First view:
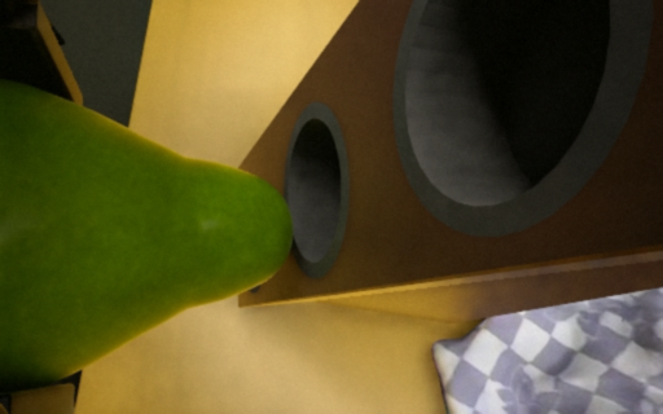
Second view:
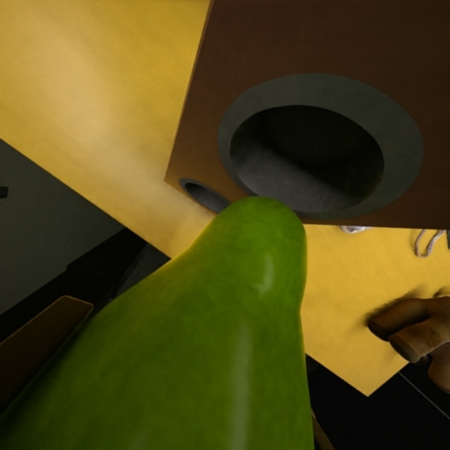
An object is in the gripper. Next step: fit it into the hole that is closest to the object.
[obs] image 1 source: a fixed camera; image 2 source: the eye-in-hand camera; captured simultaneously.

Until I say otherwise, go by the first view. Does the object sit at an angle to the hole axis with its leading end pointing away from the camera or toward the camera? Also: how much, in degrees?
0°
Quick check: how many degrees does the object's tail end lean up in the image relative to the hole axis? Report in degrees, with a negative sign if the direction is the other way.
0
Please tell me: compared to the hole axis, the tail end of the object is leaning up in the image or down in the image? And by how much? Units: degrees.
0°
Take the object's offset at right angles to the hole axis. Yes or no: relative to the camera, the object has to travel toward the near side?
Yes
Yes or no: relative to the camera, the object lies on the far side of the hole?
Yes
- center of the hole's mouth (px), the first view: (310, 190)
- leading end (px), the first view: (288, 229)
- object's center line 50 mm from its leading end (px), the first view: (80, 235)
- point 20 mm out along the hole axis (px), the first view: (233, 189)
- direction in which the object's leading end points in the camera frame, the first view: [0.91, -0.01, 0.41]
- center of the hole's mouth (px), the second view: (288, 176)
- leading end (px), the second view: (273, 205)
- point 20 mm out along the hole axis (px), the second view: (256, 239)
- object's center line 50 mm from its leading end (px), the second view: (204, 346)
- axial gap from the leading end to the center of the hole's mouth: 3.3 mm
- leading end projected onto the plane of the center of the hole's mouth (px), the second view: (277, 198)
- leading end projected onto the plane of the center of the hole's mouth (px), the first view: (299, 229)
